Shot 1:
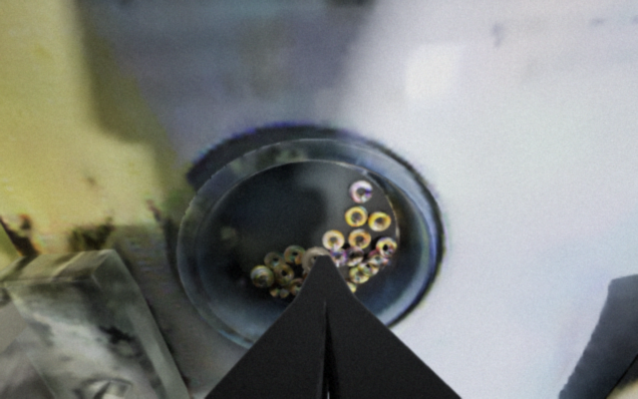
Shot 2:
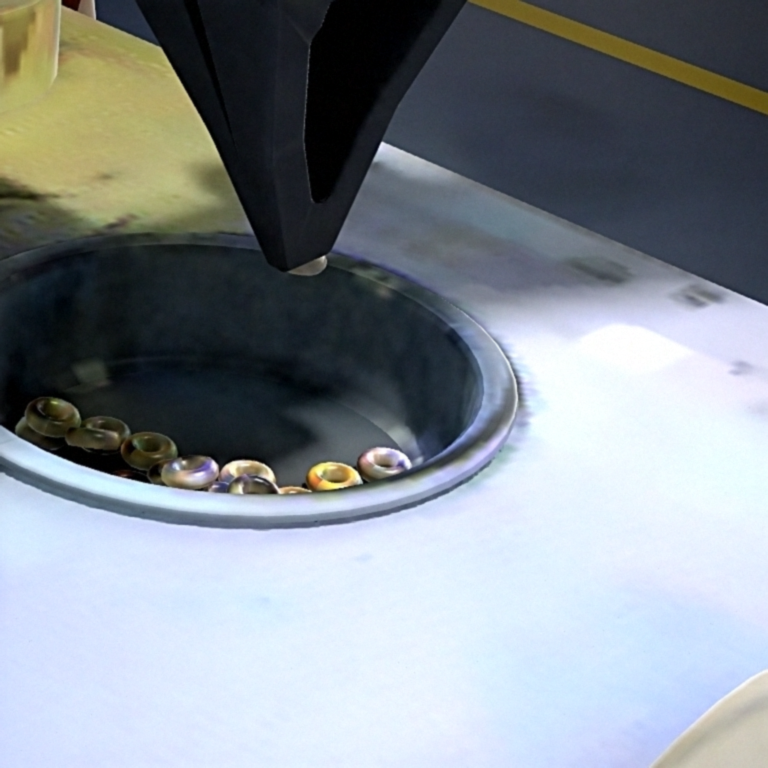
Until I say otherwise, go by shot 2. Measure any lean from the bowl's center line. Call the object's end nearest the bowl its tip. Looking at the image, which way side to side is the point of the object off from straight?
Left
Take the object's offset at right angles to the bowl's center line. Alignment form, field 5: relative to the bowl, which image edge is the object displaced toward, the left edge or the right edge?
Right edge
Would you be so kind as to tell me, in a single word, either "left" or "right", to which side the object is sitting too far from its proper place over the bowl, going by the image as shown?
right
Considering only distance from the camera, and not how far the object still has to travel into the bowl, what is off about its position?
It is too far from the camera
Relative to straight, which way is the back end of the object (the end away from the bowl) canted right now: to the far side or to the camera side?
Far side
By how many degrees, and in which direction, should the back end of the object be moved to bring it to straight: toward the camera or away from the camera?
6.1°, toward the camera
